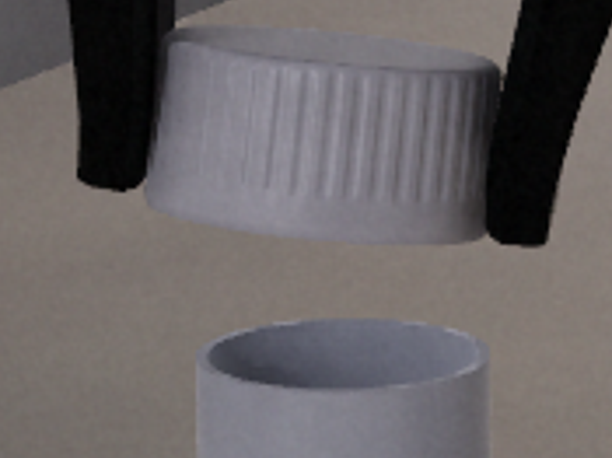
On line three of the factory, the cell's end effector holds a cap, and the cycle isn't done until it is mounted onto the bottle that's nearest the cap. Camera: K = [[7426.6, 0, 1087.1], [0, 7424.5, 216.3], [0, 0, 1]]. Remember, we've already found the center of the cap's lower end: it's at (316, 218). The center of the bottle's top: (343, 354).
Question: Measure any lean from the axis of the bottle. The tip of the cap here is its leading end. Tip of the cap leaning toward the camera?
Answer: Yes
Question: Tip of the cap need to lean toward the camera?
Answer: No
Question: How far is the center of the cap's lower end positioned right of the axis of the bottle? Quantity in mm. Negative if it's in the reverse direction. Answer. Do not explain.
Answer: -2.6
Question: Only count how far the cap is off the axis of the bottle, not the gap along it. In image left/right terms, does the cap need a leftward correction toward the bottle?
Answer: No
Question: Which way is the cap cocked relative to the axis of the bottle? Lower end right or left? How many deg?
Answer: 6 degrees left
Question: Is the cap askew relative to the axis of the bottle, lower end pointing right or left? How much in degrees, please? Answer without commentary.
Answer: 6 degrees left
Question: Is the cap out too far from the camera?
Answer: No
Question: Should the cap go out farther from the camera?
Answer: Yes
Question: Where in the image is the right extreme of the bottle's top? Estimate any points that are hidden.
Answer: (491, 351)
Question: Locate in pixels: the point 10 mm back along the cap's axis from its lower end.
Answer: (325, 123)
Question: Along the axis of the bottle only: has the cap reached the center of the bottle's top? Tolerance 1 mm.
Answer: No
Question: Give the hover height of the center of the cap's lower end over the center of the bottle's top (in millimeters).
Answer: 15.3
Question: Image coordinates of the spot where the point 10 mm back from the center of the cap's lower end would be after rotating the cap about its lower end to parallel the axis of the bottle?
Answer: (314, 125)
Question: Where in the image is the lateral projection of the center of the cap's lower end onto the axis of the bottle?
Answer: (341, 212)
